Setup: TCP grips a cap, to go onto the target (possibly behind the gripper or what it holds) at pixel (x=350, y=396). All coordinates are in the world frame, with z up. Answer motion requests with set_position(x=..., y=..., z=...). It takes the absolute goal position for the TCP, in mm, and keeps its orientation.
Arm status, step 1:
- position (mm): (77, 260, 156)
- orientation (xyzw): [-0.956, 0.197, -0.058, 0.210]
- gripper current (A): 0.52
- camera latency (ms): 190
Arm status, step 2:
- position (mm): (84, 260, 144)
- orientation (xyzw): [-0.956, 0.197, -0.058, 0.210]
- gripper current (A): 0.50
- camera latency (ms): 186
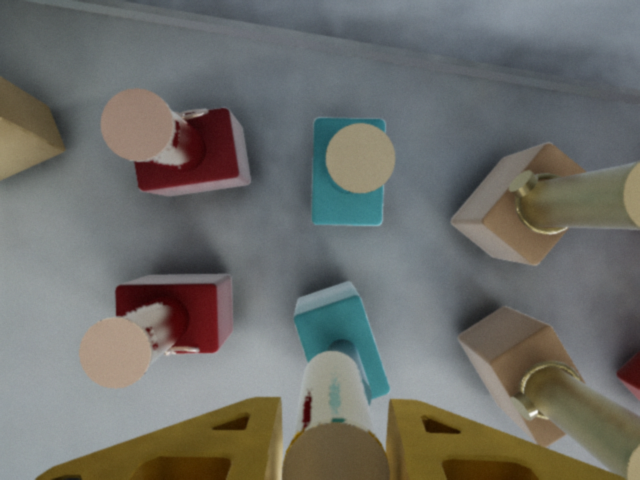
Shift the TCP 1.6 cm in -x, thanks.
set_position(x=68, y=260, z=144)
